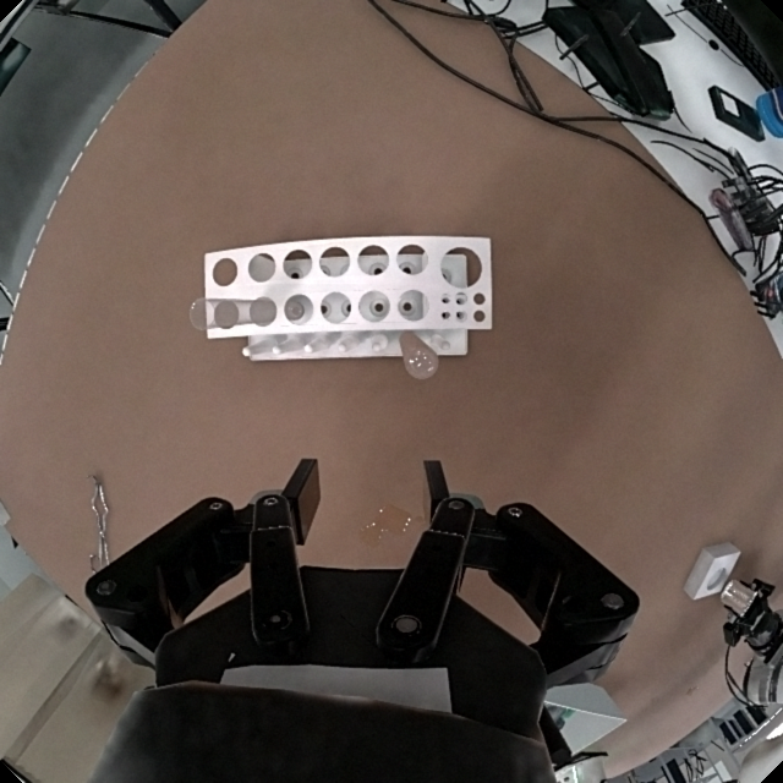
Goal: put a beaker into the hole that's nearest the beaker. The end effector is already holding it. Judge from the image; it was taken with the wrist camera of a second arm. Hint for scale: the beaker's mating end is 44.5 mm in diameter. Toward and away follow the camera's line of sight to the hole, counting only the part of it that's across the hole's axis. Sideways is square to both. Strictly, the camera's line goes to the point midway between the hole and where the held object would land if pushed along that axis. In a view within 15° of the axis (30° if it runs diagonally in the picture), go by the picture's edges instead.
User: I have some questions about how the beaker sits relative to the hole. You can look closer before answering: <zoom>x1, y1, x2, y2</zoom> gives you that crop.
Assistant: <zoom>653, 530, 783, 660</zoom>
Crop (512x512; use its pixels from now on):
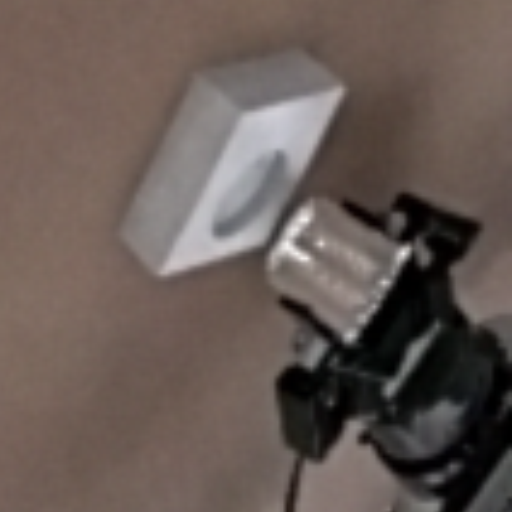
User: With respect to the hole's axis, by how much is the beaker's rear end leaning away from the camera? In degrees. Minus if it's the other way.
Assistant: +13
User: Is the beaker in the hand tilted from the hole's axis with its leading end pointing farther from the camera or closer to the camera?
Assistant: Closer
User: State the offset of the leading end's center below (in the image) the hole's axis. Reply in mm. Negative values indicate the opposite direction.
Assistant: +0.8
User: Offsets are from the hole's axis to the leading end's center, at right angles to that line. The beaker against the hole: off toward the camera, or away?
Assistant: away
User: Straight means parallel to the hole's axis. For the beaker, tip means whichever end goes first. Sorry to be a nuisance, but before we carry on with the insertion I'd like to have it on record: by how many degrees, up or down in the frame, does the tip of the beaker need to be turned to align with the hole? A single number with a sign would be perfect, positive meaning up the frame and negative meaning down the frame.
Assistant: +9°
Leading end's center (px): (288, 235)
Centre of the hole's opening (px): (250, 195)
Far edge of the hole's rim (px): (264, 208)
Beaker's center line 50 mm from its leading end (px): (365, 286)
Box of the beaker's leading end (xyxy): [262, 195, 314, 274]
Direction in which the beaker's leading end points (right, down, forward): [-0.27, -0.21, 0.94]
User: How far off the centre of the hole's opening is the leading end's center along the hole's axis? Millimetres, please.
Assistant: Can't tell exactly at this size: about 0 to 57 mm. A closer look would settle it.
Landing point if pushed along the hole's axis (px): (262, 210)
